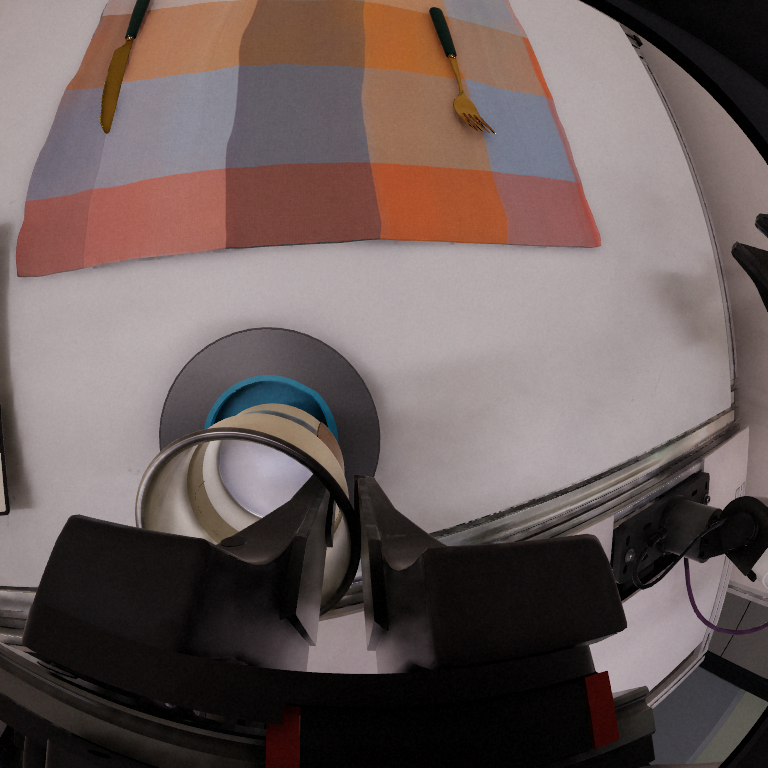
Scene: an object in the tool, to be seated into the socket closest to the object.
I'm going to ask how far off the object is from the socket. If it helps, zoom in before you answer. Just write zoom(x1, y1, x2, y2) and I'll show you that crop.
zoom(150, 320, 410, 580)
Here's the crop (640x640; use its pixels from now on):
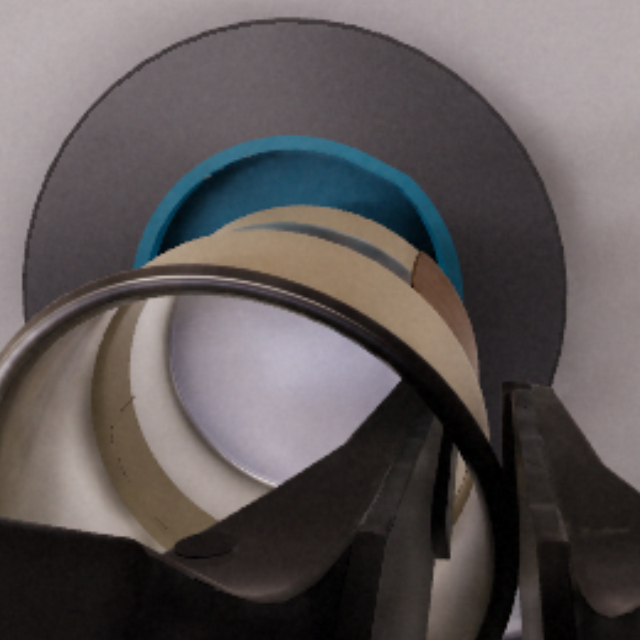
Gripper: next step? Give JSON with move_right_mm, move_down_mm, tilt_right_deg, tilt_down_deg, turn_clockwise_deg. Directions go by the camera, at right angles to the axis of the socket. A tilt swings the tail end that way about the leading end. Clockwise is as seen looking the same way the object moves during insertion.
{"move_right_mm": -4.1, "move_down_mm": -9.8, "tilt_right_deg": 10, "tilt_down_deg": -7, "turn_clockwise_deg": 0}
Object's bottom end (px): (313,358)
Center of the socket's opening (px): (293,303)
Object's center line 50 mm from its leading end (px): (266,458)
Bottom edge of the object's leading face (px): (324,494)
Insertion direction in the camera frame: [-0.28, -0.01, 0.96]
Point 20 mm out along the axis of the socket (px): (292,318)
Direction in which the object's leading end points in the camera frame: [-0.11, -0.12, 0.99]
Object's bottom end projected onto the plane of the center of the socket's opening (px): (313,345)
